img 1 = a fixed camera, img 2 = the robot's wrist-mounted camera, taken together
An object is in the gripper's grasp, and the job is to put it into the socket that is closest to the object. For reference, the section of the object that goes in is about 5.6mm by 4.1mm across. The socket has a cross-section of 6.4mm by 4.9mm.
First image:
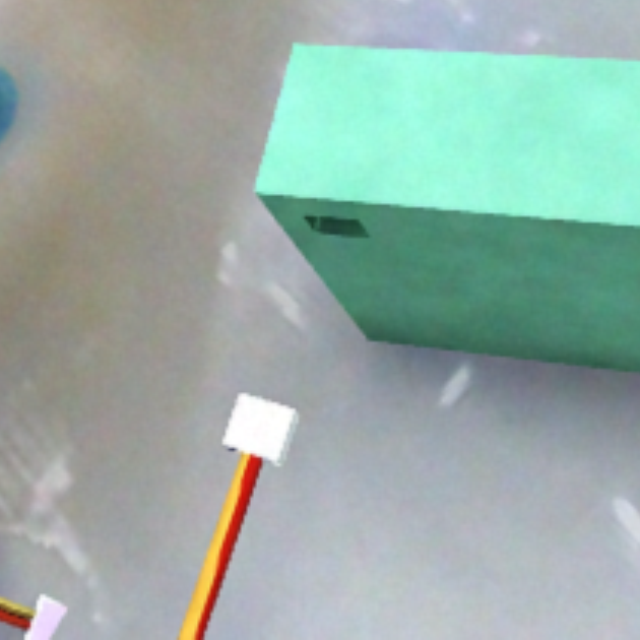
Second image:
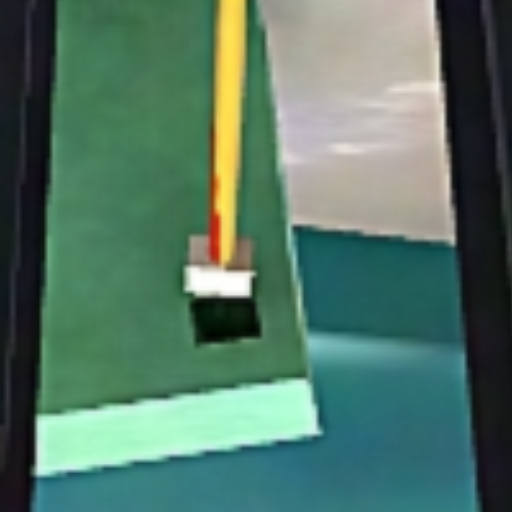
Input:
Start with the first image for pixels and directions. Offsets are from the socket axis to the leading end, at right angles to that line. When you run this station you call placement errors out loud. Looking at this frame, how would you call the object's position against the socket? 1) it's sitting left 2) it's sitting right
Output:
1

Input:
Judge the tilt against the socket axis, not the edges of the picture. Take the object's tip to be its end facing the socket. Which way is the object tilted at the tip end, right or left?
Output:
Right

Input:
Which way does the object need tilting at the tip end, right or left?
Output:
Left

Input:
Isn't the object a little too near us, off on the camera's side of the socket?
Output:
Yes

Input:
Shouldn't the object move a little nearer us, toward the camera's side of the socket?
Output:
No
